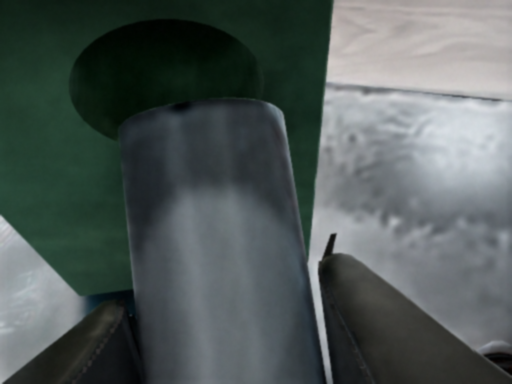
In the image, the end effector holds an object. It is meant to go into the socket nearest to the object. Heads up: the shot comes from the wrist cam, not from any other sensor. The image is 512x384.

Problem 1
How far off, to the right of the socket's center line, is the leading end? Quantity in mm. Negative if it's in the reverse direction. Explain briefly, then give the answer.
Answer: Leading end at [201, 121], socket at [169, 94]
Gap along the axis ≈ 5.0 mm
Pushed straight in, it lands at [198, 93]
Its miss has a component of 29.2 px to the right
Scale that way ≈ 7.28 px/mm
Offset = 29.2 / 7.28 = 4.0 mm
=> +4.0
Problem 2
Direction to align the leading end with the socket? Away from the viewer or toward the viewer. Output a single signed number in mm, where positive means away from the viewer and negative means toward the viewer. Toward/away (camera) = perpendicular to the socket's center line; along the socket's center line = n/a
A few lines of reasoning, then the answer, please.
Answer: Leading end at [201, 121], socket at [169, 94]
Gap along the axis ≈ 5.0 mm
Pushed straight in, it lands at [198, 93]
Its miss has a component of 0.5 px away from the viewer
Scale that way ≈ 4.87 px/mm
Offset = 0.5 / 4.87 = 0.1 mm
=> -0.1
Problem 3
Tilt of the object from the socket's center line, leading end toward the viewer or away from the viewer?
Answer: Toward
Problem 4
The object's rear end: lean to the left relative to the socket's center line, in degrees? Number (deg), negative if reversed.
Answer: -2
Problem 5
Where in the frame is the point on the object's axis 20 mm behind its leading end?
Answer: [221, 270]
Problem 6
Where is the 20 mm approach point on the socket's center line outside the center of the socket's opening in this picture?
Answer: [177, 222]
